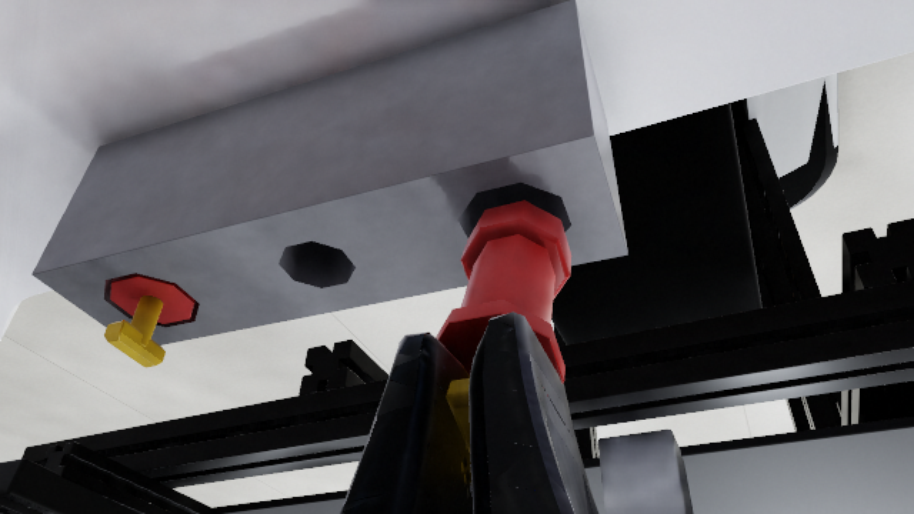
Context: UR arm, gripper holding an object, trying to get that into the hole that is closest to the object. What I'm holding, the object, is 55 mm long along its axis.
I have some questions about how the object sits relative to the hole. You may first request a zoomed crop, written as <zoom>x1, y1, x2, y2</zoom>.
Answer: <zoom>410, 110, 730, 430</zoom>
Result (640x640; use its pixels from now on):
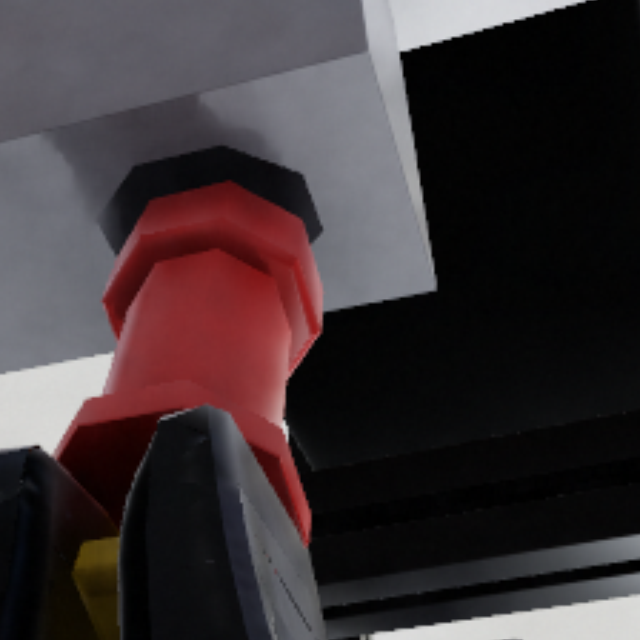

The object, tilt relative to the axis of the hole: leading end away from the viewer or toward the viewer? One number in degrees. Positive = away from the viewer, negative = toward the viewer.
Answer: 23

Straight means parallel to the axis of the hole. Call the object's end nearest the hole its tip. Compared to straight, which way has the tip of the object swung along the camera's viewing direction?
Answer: Away from the camera

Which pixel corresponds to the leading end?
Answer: (218, 271)

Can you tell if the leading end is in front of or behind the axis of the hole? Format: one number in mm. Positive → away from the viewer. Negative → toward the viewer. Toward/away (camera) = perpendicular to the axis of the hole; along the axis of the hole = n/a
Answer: 0

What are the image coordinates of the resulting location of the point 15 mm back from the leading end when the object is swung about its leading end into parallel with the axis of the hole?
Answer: (223, 398)

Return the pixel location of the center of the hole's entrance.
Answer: (209, 225)

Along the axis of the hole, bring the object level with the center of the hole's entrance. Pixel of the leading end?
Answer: (217, 222)

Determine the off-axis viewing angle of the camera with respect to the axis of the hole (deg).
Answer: 49

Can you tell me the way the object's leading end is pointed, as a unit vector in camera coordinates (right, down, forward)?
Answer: [0.17, -0.47, 0.86]

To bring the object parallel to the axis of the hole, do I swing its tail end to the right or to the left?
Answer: Right

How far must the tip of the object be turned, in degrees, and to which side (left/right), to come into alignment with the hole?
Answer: 6 degrees, left

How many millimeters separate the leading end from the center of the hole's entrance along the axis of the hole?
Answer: 6 mm

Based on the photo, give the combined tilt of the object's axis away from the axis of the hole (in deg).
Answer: 24
